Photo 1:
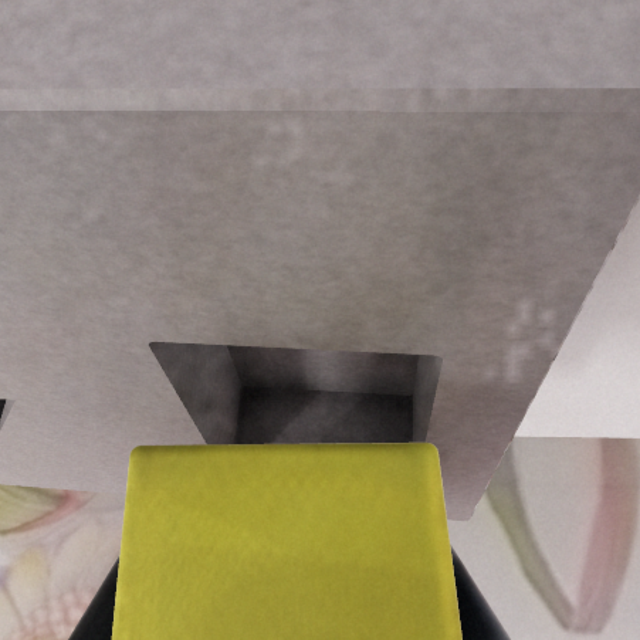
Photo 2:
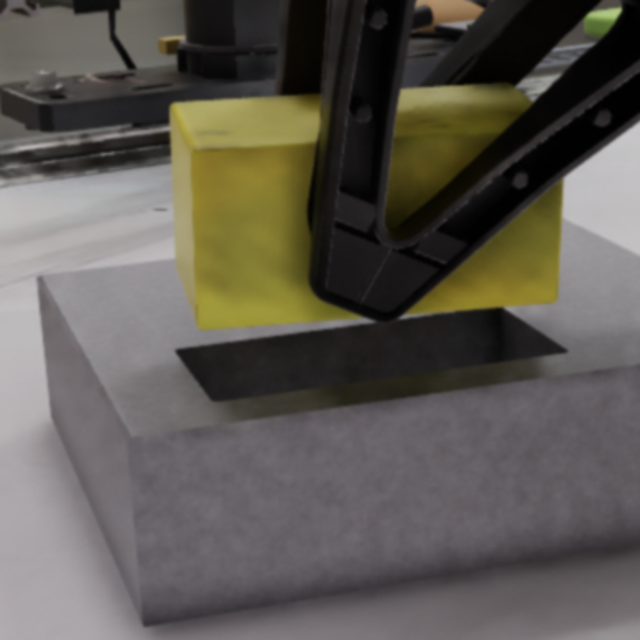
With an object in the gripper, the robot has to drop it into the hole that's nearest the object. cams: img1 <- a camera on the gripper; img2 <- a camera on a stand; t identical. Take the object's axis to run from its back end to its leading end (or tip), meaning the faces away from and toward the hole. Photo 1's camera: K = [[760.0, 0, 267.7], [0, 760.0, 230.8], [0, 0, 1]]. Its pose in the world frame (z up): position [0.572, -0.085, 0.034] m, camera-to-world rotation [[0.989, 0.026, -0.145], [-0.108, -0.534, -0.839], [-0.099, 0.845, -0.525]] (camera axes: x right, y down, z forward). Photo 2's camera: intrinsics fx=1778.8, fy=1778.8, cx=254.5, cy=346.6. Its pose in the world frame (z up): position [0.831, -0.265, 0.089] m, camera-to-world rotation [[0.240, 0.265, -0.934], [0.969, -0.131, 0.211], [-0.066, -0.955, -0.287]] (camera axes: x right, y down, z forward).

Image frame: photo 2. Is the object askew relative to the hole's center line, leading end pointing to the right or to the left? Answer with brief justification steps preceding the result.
Leading end at (361, 286)
10 mm back along its center line: (361, 228)
If it were straight, that would be at (357, 226)
The difference has a component of 3.1 px to the right
At about 6.2 px/mm, that's 3.1 / 6.2 = 0.5 mm
Its back end leans asin(0.5 / 10) = 3° that way, so its leading end points to the left
So: Left

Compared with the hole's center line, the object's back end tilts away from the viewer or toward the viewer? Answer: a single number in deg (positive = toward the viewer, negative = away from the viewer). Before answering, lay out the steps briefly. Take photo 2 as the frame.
Leading end at (361, 286)
10 mm back along its center line: (361, 228)
If it were straight, that would be at (357, 226)
The difference has a component of 1.3 px toward the viewer
At about 1.4 px/mm, that's 1.3 / 1.4 = 0.9 mm
Its back end leans asin(0.9 / 10) = 5° that way, so its leading end points away from the viewer
So: 5

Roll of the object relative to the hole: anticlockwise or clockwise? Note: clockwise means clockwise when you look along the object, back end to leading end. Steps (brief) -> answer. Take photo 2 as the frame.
Across its leading end, its midline runs from (185, 299) to (531, 273)
Matched to the hole, that would run from (188, 305) to (526, 268)
So it's rolled about 5° clockwise
So: Clockwise

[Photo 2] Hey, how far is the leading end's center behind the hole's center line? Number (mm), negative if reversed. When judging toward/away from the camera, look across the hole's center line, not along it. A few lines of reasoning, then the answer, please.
Photo 2: leading end at (361, 286), hole at (366, 350)
Photo 1: leading end at (284, 514), hole at (308, 436)
Let g be the gap along the axis, d the offset away from photo 2's camera, and s the offset to the right in photo 2
s ≈ -0.4 mm
In photo 2 it looks 10.6 mm out along the axis: 0.96 g + 0.29 d = 10.6
In photo 1 it looks -2.4 mm across the axis (right is positive): -0.98 d + 0.2 s = -2.4
Solving: g = 10.3 mm, d = 2.4 mm
So: 2.4

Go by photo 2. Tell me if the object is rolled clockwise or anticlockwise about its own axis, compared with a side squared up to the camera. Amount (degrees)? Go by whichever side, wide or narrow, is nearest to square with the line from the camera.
Anticlockwise, 12°
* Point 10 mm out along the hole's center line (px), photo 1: (303, 514)
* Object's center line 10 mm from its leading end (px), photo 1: (285, 601)
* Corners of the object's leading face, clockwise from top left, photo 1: (128, 442), (439, 439), (378, 558), (191, 559)
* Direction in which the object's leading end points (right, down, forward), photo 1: [0.00, -0.83, 0.55]
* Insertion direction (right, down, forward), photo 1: [0.10, -0.85, 0.52]
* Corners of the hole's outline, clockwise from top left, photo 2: (173, 349), (500, 305), (570, 352), (212, 402)
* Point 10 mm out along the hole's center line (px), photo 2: (363, 291)
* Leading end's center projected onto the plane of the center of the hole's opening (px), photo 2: (364, 346)
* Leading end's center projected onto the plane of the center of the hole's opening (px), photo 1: (290, 434)

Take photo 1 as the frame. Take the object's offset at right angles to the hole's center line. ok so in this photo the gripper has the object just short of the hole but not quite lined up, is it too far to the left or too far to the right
too far to the left

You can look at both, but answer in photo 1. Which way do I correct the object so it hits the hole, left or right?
right

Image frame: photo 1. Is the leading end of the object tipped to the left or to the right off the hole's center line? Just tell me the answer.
Left

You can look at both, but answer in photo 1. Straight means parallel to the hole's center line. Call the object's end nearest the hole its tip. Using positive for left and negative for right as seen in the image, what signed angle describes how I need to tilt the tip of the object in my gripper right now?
-6°
